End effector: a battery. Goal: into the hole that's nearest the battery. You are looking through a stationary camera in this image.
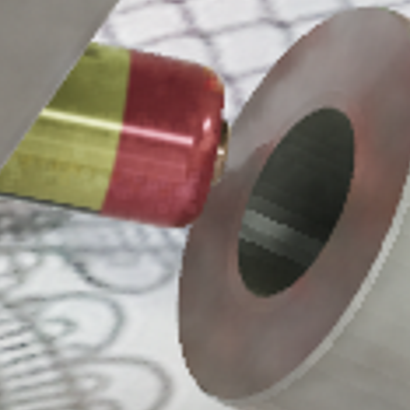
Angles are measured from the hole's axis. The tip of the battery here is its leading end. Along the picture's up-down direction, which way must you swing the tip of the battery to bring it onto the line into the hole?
Downward
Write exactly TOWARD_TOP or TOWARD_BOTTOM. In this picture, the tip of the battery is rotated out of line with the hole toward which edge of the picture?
TOWARD_TOP
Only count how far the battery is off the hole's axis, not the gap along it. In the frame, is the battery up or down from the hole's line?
It's up from the line in the frame.
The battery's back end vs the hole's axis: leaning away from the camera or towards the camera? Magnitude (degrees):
away, 19°
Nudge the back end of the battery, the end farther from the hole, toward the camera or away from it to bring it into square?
Toward the camera
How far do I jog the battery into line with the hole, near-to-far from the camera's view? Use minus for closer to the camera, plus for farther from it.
-1.9 mm
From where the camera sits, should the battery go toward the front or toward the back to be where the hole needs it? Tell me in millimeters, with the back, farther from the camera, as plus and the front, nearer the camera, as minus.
-1.9 mm
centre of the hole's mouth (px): x=296, y=201
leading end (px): x=224, y=153
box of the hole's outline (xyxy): [237, 107, 355, 296]
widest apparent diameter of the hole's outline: 204 px
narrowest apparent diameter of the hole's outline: 91 px
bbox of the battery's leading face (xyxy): [208, 80, 240, 226]
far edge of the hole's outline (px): x=254, y=183
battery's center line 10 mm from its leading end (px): x=102, y=130
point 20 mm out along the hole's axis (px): x=89, y=110
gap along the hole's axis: 6.7 mm
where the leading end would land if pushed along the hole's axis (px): x=292, y=183
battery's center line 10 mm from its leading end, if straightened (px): x=121, y=107
